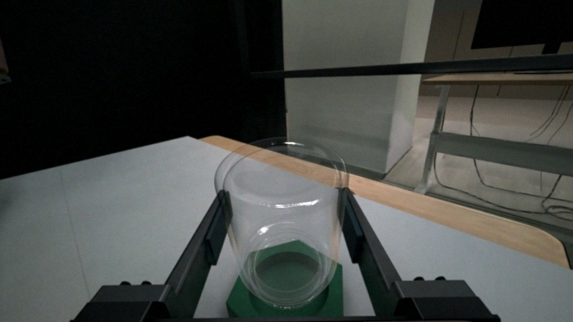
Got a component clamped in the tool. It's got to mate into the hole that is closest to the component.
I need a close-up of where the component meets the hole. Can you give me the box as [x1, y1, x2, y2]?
[90, 10, 400, 320]
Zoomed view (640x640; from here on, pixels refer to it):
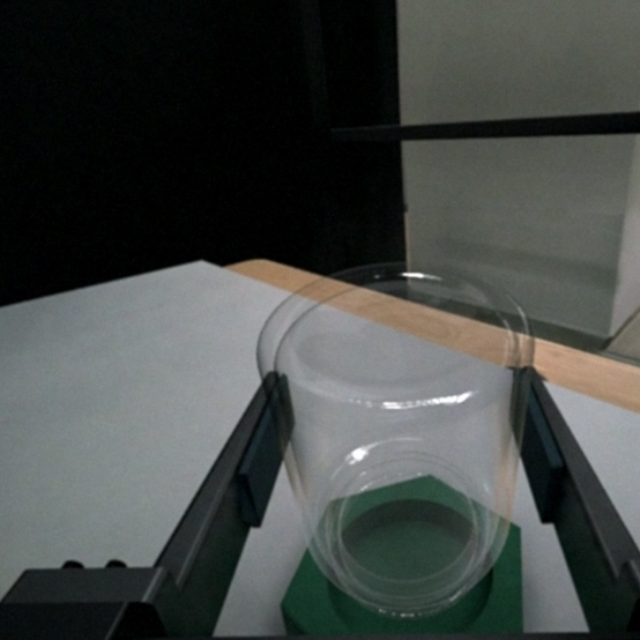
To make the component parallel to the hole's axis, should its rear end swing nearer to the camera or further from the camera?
further
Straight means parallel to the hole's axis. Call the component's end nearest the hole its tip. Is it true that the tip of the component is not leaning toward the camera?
Yes
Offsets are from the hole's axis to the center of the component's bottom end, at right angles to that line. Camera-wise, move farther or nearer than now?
Nearer
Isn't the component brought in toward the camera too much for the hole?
No
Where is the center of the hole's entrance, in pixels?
(409, 562)
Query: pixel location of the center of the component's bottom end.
(408, 535)
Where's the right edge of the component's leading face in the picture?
(484, 529)
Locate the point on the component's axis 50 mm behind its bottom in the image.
(403, 447)
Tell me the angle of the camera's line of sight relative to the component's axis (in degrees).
32 deg
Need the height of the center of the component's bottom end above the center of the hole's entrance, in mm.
9 mm
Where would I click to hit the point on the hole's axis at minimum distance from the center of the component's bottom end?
(408, 545)
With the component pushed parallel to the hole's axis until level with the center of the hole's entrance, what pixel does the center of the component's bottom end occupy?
(409, 551)
